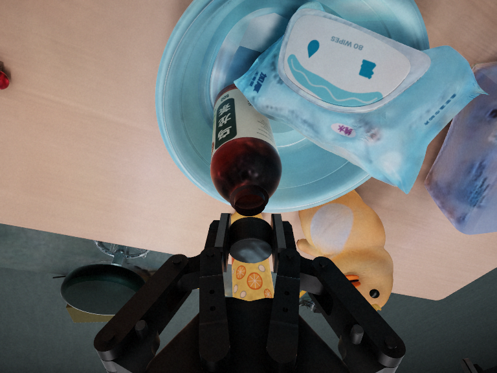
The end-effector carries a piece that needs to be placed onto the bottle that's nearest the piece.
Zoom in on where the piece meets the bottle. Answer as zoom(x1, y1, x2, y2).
zoom(200, 150, 320, 270)
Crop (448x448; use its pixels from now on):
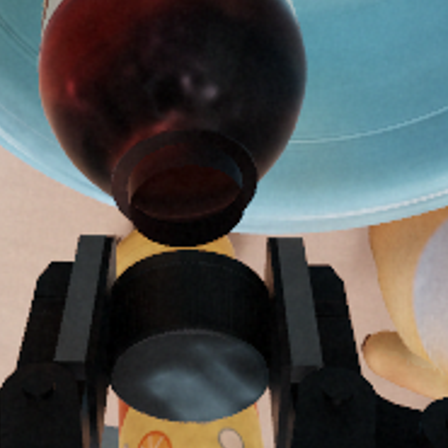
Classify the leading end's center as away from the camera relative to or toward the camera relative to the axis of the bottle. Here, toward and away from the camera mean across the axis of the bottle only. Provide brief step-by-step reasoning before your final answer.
Leading end at (189, 302), bottle at (185, 185)
Gap along the axis ≈ 33.7 mm
Pushed straight on, it lands at (176, 180)
Its miss has a component of 5.9 px toward the camera
Scale that way ≈ 3.31 px/mm
Offset = 5.9 / 3.31 = 1.8 mm
So: Toward
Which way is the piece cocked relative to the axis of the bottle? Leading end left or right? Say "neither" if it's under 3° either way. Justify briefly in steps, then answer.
Leading end at (189, 302)
10 mm back along its center line: (189, 345)
If it were straight, that would be at (194, 344)
The difference has a component of 5.2 px left
At about 5.42 px/mm, that's 5.2 / 5.42 = 1.0 mm
Its rear end leans asin(1.0 / 10) = 6° that way, so its leading end points right
So: Right
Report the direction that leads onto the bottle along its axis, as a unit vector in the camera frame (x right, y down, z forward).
[-0.08, -0.66, 0.75]
